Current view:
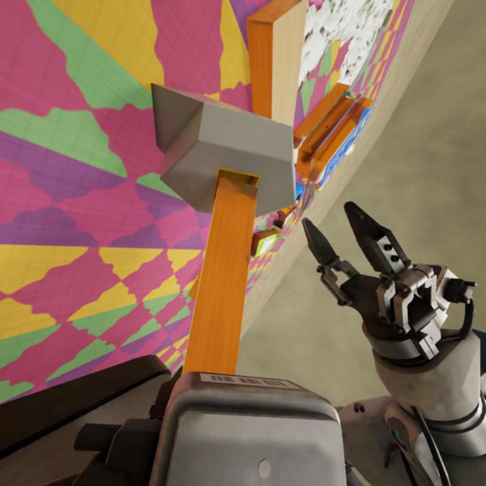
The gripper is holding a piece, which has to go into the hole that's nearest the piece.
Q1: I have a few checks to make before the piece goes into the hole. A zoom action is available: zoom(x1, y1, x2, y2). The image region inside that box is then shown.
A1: zoom(130, 140, 420, 430)
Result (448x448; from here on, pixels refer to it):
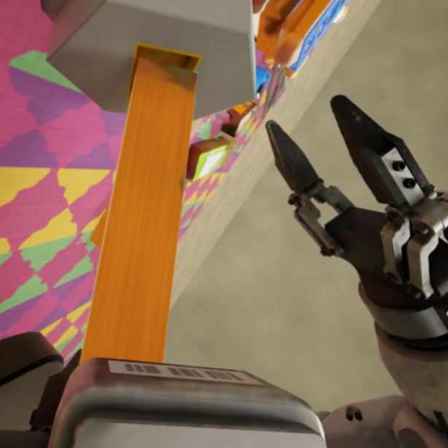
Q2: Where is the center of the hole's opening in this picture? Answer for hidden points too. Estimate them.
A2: [158, 82]
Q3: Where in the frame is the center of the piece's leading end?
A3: [158, 91]
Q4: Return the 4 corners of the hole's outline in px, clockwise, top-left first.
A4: [137, 45], [199, 57], [172, 107], [127, 100]
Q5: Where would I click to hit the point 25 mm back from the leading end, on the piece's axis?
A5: [153, 121]
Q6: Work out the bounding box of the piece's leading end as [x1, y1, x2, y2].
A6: [128, 55, 198, 117]
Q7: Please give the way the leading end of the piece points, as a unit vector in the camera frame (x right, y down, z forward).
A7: [0.13, -0.95, 0.30]
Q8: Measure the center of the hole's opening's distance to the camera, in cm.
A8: 23.5 cm
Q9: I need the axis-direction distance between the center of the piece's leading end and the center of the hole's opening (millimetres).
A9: 8
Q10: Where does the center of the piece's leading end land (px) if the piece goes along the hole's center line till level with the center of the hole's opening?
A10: [159, 82]
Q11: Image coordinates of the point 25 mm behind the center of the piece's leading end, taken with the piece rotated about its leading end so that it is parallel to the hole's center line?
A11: [155, 122]
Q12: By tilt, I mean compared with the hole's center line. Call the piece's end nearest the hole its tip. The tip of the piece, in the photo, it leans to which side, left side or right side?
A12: right
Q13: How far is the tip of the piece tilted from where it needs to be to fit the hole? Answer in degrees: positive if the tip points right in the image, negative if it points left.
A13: +3.5°
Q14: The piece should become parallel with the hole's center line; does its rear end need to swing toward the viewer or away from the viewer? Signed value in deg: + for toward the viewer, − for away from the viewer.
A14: -1.2
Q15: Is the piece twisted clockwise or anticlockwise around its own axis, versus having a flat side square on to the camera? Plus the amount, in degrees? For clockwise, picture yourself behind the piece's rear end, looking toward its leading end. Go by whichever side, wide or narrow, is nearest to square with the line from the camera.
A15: 5.9° clockwise
